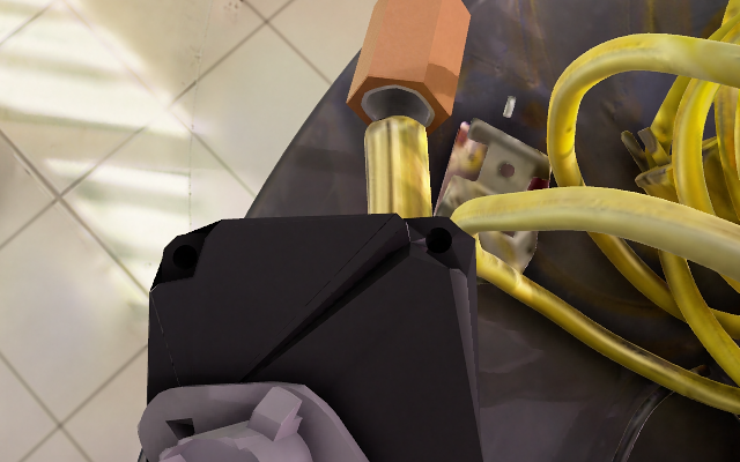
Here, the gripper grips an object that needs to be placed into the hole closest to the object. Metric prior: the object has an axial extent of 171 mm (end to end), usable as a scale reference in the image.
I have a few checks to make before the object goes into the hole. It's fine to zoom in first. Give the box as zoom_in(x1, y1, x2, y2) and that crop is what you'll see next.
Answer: zoom_in(310, 30, 510, 230)
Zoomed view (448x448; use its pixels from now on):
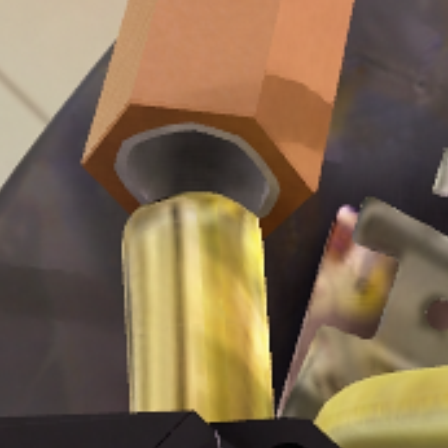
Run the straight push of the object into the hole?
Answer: No. Tilt the object's tail end 16 degrees to the left and 15 degrees toward the viewer, pivoting on its leading end. Then slide it straight in.
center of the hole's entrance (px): [196, 179]
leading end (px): [188, 200]
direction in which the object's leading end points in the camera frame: [-0.05, -0.98, 0.18]
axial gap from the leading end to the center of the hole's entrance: 3.9 mm
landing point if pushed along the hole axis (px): [194, 177]
